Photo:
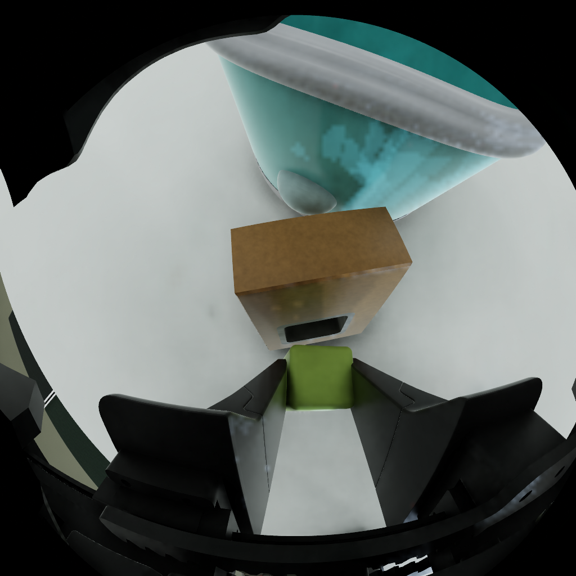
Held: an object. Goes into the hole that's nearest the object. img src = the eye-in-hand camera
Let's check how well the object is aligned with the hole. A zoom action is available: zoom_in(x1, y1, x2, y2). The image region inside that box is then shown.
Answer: zoom_in(240, 270, 380, 410)
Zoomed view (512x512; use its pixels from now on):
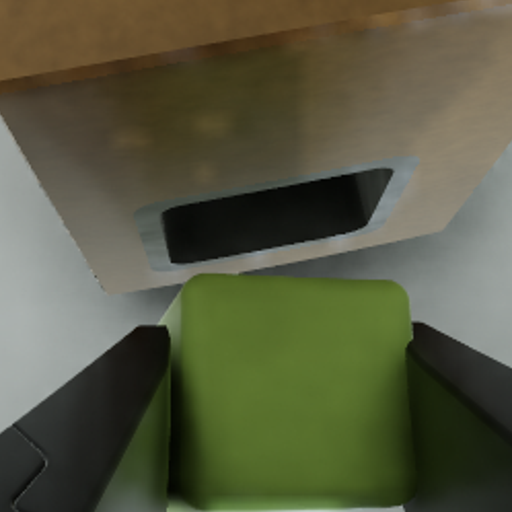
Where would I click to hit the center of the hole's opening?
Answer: x=273, y=221
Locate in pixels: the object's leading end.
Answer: x=273, y=301
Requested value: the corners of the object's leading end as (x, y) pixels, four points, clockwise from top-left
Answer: x=187, y=265, x=412, y=275, x=338, y=327, x=153, y=320
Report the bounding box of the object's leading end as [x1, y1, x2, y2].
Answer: [153, 265, 412, 327]
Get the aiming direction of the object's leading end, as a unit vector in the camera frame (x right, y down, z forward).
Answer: [0.01, -0.87, 0.49]
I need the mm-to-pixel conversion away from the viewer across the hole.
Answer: 2.1
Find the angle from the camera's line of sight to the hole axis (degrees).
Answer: 75
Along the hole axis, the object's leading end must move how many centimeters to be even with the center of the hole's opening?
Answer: 1.00 cm
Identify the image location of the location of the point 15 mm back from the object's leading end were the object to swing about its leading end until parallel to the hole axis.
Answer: x=297, y=419
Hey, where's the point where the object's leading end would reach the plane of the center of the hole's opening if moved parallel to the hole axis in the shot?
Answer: x=257, y=225
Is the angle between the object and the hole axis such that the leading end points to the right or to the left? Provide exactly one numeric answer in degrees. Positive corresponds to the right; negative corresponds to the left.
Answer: 10
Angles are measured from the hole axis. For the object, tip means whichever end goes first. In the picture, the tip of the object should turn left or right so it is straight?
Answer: left
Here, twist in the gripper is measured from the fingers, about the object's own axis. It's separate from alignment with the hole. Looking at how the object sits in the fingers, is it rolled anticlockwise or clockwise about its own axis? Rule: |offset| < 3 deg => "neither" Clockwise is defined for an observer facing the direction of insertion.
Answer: Clockwise
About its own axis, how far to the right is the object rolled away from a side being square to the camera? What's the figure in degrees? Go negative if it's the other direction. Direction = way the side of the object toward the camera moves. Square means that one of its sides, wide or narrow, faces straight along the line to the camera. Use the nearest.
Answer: 16
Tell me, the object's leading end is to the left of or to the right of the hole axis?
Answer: Left
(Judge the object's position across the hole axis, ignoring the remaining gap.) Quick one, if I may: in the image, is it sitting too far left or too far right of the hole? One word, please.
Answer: left
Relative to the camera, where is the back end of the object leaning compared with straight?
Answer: Toward the camera
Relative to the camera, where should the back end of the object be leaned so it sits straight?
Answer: Away from the camera
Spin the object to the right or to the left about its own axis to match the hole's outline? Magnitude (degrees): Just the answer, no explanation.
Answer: 13 deg left
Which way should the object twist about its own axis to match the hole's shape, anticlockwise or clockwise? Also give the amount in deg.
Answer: 13 deg anticlockwise
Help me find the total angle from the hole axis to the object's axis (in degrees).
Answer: 11
